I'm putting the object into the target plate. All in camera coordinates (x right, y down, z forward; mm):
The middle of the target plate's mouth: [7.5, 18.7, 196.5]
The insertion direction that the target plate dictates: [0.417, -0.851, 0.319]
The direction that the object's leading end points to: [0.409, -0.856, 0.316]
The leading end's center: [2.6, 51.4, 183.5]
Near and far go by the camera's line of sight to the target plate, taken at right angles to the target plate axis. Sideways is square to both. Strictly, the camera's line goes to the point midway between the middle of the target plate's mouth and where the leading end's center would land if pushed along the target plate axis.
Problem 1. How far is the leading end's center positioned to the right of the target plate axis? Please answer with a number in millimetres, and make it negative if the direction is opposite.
10.2
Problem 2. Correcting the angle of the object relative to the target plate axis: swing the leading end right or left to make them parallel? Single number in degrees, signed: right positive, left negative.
1
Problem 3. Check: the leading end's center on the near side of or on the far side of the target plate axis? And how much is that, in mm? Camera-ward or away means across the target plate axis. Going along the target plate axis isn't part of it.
1.2 mm to the near side
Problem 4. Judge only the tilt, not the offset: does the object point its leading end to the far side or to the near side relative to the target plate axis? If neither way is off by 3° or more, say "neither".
neither
